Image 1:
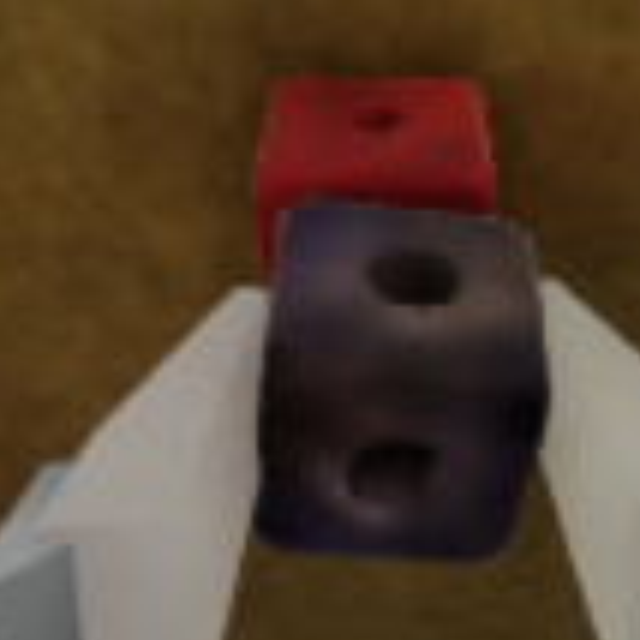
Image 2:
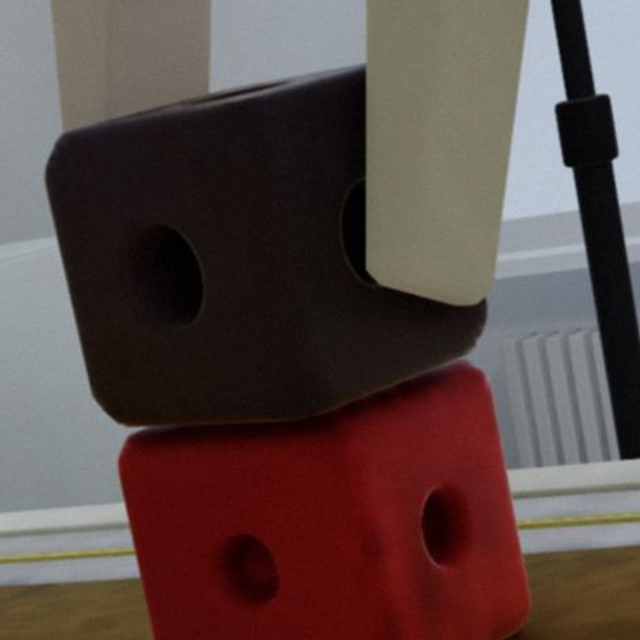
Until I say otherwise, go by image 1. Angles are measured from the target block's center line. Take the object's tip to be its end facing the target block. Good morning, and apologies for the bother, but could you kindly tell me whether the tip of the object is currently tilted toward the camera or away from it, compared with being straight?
Toward
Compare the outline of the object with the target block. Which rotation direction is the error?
Clockwise
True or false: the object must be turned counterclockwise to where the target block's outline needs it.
True
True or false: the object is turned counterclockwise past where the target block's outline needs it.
False
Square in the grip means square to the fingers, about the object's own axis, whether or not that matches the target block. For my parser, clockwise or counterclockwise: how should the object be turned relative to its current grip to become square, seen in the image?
counterclockwise
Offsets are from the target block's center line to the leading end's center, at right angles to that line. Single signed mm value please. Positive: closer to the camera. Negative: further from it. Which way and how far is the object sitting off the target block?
-3.6
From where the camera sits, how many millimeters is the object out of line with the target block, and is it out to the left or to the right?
2.2 mm, to the right
